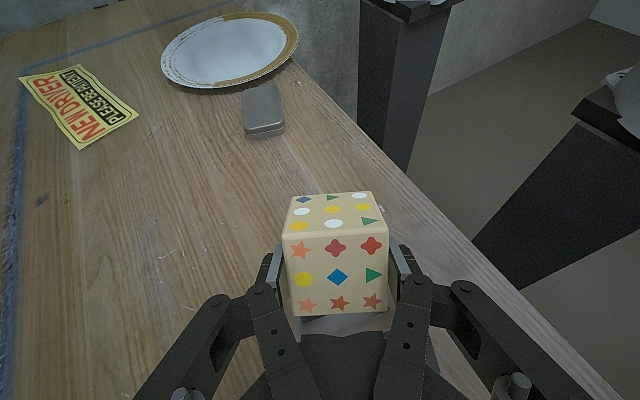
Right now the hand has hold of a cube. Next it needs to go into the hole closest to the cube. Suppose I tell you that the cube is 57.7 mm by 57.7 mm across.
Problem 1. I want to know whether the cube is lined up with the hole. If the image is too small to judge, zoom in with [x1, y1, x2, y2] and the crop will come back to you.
[240, 180, 460, 400]
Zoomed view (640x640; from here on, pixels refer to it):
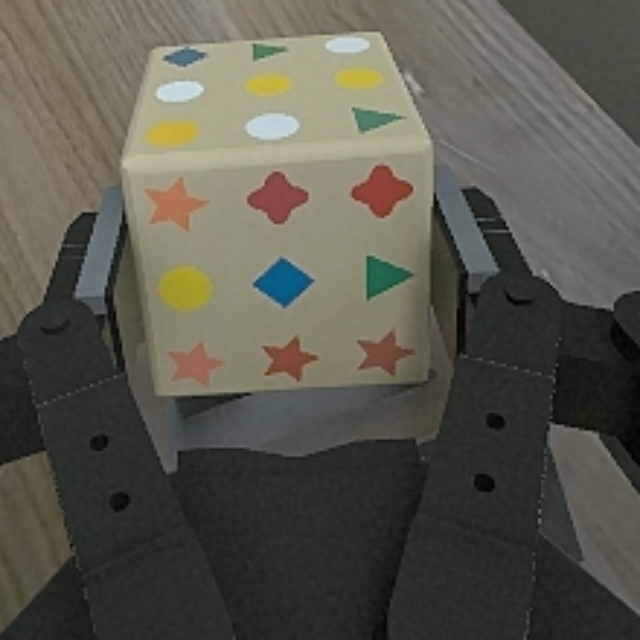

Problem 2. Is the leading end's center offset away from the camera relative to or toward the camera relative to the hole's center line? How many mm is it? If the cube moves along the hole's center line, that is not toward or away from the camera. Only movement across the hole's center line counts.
toward, 1.3 mm

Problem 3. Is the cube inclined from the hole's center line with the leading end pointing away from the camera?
yes

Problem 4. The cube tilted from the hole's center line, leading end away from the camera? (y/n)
yes

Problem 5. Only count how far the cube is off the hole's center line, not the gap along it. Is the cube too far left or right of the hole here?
right

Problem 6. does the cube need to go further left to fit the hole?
yes

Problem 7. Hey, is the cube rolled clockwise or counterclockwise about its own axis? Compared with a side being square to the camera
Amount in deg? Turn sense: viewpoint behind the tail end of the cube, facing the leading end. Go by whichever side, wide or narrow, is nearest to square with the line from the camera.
0 deg

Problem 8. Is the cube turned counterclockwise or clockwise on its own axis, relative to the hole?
clockwise

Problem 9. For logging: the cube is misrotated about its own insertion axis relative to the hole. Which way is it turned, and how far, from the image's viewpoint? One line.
clockwise 11 degrees

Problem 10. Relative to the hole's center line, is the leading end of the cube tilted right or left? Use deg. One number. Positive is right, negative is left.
-10
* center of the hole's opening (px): (283, 370)
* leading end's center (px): (284, 303)
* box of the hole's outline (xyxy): [164, 294, 441, 477]
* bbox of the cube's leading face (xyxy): [155, 226, 429, 402]
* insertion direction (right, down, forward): [0.30, 0.95, 0.03]
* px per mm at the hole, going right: 4.1
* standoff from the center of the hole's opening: 16.1 mm
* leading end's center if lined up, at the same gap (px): (264, 307)
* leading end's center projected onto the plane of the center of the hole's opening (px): (303, 366)
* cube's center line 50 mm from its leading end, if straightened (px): (222, 104)
